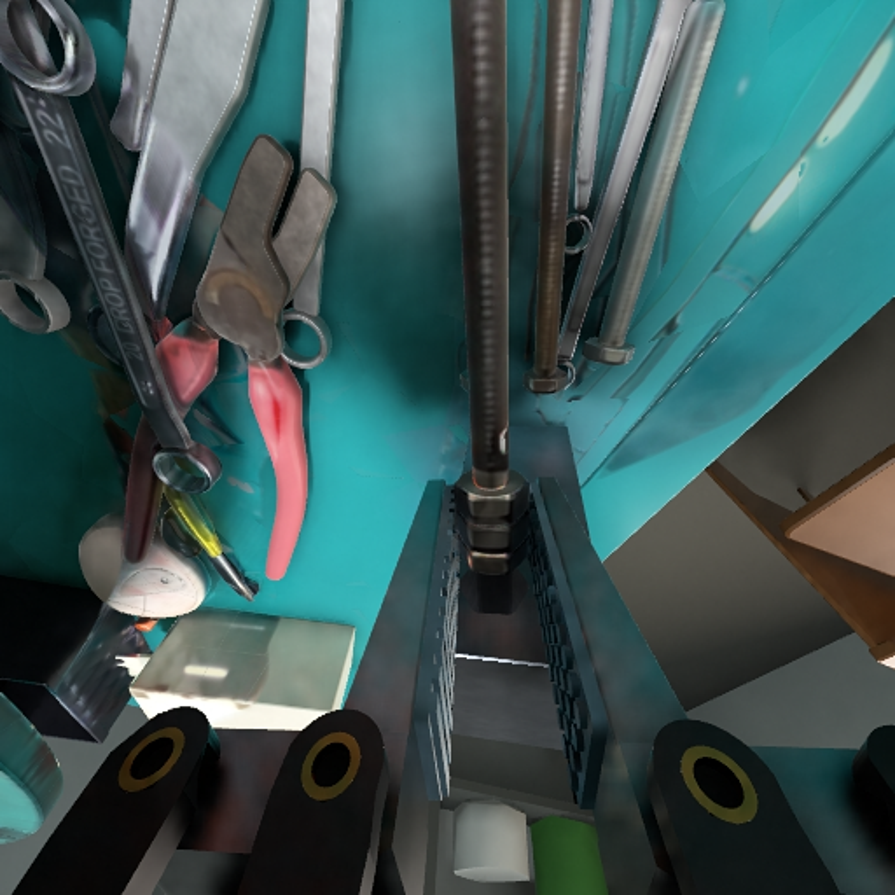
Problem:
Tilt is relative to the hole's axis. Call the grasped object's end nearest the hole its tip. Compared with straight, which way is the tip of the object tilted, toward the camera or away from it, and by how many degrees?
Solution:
Toward the camera, 11°

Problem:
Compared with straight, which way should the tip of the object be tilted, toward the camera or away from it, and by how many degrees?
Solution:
Away from the camera, 11°
